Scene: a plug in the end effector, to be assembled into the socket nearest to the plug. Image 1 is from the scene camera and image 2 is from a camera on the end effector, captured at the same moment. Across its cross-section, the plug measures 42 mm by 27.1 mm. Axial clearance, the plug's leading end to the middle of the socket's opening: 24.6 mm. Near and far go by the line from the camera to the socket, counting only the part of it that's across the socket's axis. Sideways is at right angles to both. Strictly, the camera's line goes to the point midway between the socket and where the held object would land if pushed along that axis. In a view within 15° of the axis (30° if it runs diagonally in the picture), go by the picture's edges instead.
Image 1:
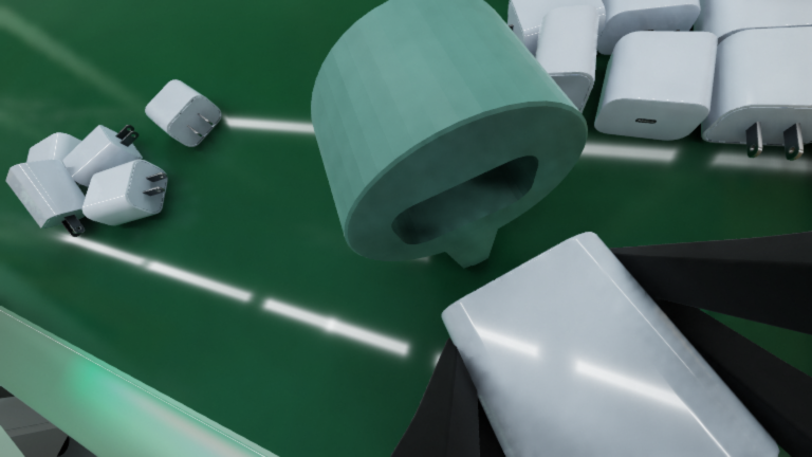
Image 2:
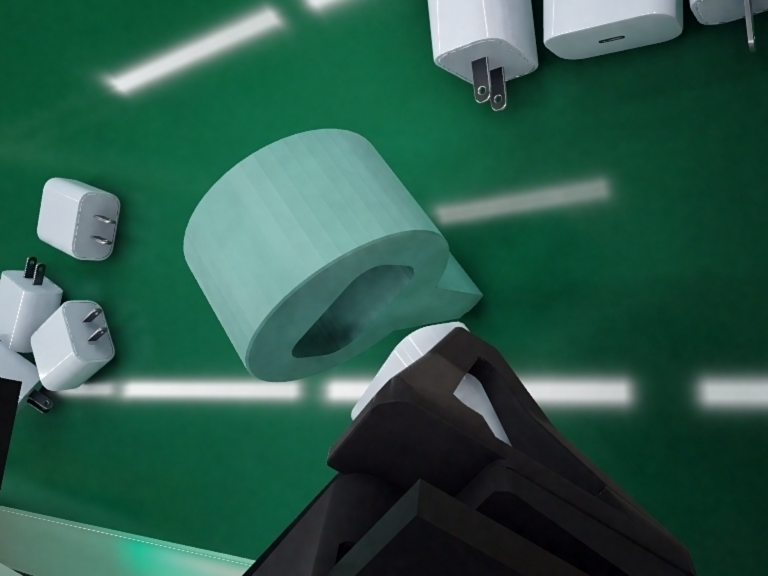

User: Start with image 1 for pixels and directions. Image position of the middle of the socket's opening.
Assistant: (465, 206)
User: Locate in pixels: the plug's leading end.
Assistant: (515, 279)
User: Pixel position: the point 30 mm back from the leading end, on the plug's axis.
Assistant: (592, 402)
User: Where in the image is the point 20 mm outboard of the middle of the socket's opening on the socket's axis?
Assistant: (496, 267)
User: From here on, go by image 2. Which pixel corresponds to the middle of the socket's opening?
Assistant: (353, 312)
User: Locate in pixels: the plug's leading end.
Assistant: (405, 370)
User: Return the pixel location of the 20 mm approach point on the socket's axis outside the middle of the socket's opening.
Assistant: (388, 364)
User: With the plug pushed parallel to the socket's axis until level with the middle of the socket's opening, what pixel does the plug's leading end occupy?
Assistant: (362, 306)
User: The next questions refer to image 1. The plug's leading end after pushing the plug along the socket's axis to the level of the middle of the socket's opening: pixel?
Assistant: (475, 204)
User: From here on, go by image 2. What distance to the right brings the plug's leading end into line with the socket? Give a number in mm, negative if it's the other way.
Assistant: -3.4
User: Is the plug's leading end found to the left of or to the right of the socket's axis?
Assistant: Right
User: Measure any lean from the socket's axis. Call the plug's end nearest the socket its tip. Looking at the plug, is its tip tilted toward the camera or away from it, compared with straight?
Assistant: away
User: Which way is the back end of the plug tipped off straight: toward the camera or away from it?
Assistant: The back end is tipped toward the camera.
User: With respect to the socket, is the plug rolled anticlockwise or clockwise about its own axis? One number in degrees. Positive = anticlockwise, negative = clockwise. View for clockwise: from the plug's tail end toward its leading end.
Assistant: +11
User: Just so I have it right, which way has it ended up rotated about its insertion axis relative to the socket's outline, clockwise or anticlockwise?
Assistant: Anticlockwise
